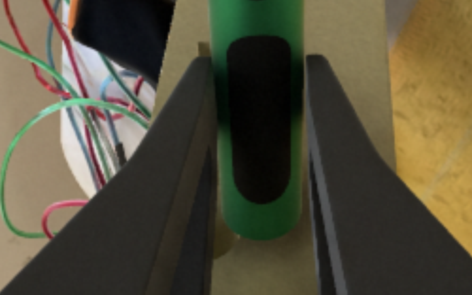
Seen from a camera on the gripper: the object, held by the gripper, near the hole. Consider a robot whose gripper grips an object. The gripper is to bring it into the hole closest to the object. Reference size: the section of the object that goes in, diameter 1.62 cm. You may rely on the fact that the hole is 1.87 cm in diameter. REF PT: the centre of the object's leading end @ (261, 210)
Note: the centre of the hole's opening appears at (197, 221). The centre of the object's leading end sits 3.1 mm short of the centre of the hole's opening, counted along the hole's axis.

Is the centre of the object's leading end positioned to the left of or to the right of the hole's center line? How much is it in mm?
right, 12.9 mm

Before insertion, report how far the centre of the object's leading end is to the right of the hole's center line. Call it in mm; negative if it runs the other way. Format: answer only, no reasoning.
+12.9

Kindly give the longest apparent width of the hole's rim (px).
93 px

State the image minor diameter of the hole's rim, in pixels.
79 px

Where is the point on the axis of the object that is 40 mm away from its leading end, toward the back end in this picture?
(257, 54)

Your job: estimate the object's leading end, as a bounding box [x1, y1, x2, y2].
[221, 179, 302, 243]

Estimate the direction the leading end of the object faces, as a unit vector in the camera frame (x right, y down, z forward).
[0.02, 0.82, 0.57]

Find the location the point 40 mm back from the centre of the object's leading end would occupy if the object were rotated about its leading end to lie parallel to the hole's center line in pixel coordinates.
(257, 68)

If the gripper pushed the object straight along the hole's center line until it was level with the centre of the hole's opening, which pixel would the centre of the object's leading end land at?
(261, 219)
